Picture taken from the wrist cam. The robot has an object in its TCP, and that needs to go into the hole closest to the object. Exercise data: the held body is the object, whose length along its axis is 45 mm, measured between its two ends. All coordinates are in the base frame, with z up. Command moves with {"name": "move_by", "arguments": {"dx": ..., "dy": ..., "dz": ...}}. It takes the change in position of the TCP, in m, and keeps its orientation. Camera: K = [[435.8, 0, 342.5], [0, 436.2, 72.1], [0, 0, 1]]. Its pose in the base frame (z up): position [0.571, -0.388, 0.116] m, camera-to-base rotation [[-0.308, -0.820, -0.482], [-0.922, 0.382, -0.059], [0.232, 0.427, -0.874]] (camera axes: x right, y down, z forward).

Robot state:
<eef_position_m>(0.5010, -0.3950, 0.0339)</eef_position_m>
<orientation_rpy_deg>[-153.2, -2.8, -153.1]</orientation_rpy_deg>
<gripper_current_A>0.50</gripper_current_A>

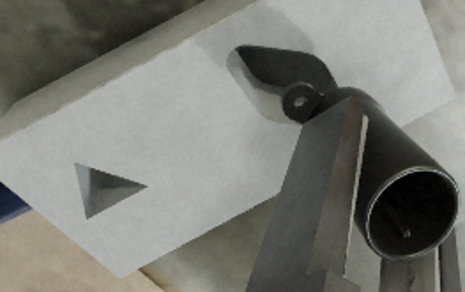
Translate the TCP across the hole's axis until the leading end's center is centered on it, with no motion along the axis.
{"name": "move_by", "arguments": {"dx": 0.0078, "dy": 0.0101, "dz": 0.0000}}
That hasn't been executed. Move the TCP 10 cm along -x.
{"name": "move_by", "arguments": {"dx": -0.1000, "dy": 0.0000, "dz": 0.0000}}
